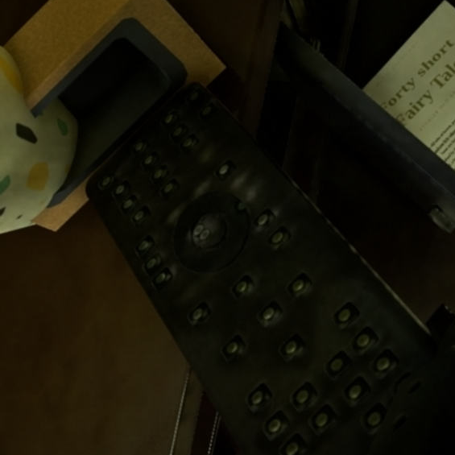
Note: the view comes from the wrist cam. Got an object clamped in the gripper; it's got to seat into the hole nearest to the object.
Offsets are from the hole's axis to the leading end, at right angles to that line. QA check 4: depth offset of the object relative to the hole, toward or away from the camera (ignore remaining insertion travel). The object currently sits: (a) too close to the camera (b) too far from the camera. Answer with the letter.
b
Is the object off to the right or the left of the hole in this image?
The right
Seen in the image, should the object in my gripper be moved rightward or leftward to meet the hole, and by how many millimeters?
Leftward, 16 mm
